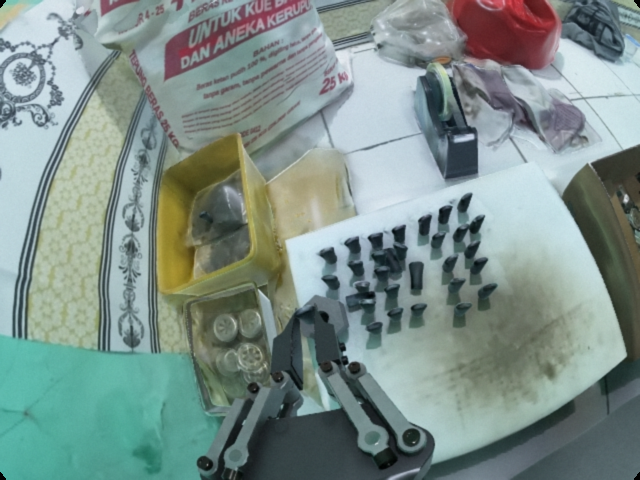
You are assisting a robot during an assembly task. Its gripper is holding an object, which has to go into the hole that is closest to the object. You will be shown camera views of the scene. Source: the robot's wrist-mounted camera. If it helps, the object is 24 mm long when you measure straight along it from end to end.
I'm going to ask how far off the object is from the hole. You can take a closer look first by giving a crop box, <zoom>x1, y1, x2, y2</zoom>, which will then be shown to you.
<zoom>250, 270, 350, 370</zoom>
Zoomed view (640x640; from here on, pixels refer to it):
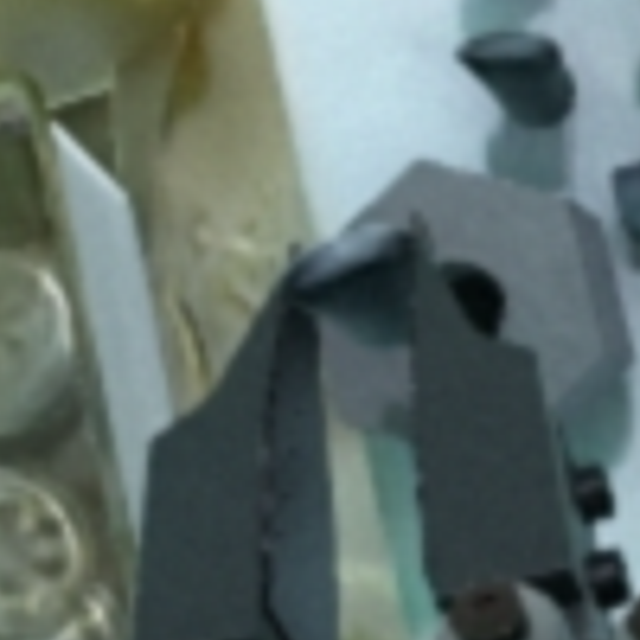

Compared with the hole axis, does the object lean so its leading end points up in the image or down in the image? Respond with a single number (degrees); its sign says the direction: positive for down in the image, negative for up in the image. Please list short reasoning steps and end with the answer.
Leading end at (386, 303)
20 mm back along its center line: (348, 268)
If it were straight, that would be at (331, 288)
The difference has a component of 19.7 px up in the image
At about 9.76 px/mm, that's 19.7 / 9.76 = 2.0 mm
Its tail end leans asin(2.0 / 20) = 6° that way, so its leading end points down in the image
So: 6

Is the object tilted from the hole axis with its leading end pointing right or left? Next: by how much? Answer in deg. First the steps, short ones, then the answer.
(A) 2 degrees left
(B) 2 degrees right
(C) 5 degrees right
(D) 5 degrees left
Leading end at (386, 303)
20 mm back along its center line: (348, 268)
If it were straight, that would be at (331, 288)
The difference has a component of 15.3 px right
At about 9.46 px/mm, that's 15.3 / 9.46 = 1.6 mm
Its tail end leans asin(1.6 / 20) = 5° that way, so its leading end points left
So: D
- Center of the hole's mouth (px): (451, 311)
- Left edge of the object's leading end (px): (337, 303)
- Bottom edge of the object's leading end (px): (385, 352)
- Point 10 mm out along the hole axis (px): (431, 305)
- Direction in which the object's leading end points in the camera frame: [0.16, 0.44, 0.88]
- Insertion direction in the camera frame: [0.24, 0.34, 0.91]
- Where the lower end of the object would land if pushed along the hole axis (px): (439, 317)
